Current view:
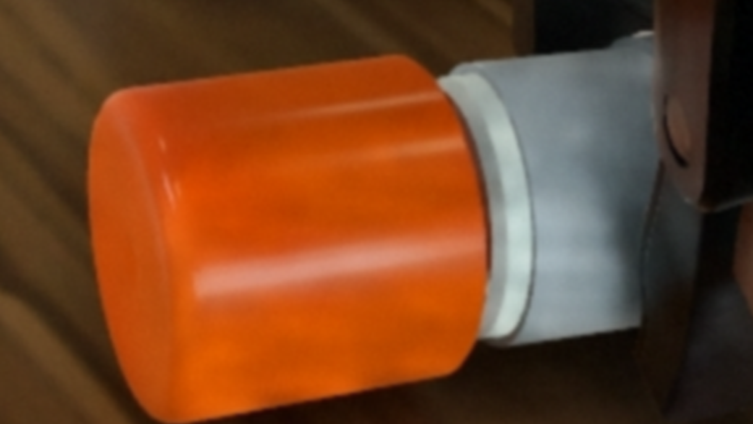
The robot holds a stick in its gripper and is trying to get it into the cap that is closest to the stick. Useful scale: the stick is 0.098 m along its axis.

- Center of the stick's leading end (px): [445, 209]
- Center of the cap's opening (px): [416, 214]
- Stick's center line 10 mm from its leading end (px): [553, 195]
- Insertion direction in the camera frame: [-0.91, 0.14, -0.38]
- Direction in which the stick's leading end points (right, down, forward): [-0.94, 0.12, -0.32]
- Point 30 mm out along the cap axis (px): [718, 166]
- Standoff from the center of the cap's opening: 2.6 mm
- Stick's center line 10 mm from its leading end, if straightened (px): [549, 193]
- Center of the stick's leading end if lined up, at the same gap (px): [444, 210]
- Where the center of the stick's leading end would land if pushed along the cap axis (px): [417, 214]
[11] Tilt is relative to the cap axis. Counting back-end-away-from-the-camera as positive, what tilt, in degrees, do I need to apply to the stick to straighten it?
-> 4 degrees
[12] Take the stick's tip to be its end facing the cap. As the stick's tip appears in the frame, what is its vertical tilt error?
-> Tip tilted up
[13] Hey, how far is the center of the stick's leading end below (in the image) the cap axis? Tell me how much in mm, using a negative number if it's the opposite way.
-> 0.0
